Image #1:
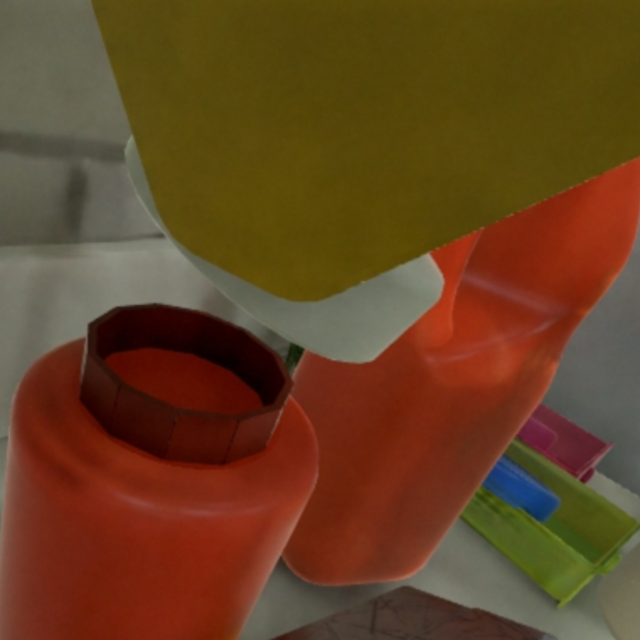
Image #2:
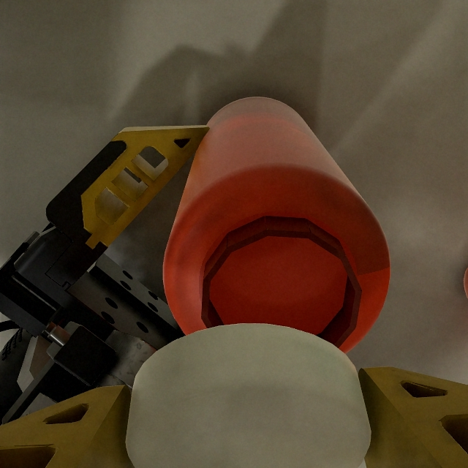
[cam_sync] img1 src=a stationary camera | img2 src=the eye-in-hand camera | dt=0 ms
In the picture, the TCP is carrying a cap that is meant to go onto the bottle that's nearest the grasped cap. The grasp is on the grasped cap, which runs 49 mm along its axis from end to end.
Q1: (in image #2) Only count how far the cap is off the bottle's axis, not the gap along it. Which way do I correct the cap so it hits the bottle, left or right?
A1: right
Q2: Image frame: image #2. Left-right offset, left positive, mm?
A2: 8.1 mm
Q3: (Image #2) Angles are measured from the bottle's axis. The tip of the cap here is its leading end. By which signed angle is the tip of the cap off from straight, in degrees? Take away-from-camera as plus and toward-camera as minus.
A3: -21°
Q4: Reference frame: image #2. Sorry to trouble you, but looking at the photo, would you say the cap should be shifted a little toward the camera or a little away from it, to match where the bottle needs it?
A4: toward
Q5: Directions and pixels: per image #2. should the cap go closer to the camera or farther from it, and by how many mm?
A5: closer to the camera, 5.4 mm
